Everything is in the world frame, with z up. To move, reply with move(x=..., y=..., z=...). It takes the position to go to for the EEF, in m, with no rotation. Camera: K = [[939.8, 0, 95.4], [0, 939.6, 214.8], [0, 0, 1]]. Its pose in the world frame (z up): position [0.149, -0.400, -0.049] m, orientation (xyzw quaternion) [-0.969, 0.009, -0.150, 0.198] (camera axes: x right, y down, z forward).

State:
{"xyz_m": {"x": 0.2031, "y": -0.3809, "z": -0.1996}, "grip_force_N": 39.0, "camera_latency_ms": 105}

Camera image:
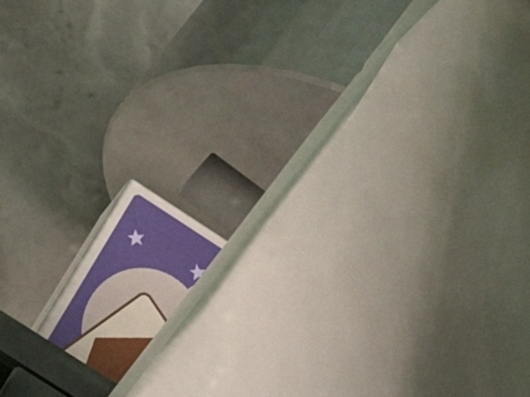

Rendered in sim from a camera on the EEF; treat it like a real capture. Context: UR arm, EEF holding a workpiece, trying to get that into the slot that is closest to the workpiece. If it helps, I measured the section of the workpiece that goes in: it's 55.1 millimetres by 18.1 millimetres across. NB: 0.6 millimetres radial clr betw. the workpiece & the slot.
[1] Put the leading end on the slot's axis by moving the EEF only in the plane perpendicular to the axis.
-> move(x=0.2114, y=-0.3873, z=-0.2084)
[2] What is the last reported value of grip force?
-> 39.0 N
